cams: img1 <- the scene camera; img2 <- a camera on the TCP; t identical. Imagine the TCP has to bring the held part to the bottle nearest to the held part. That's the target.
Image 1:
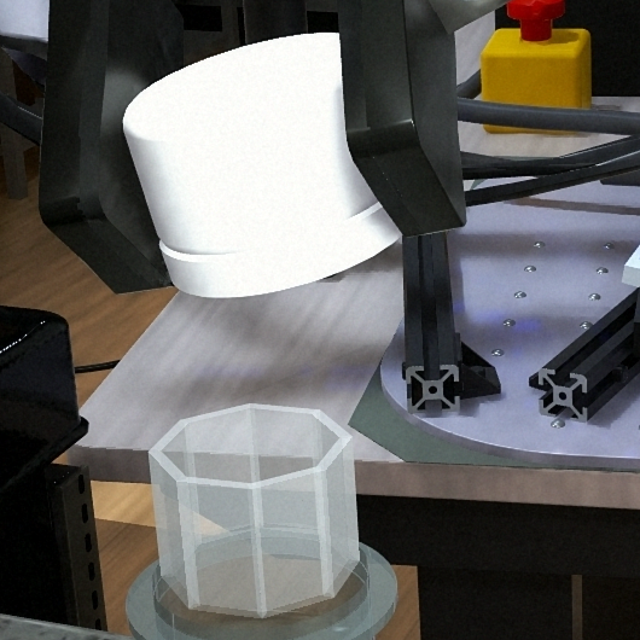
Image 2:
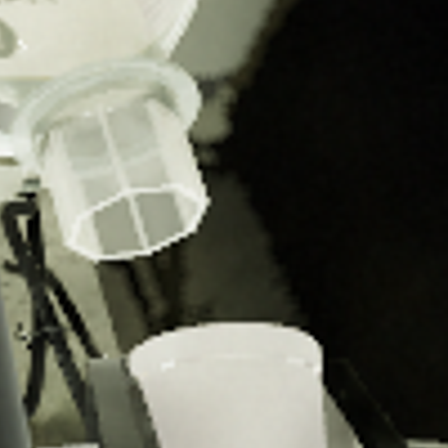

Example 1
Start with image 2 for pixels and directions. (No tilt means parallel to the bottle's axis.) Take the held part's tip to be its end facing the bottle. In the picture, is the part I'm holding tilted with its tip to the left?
No
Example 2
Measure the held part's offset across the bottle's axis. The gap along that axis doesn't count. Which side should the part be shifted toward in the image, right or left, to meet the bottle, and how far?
Left, 6.8 mm
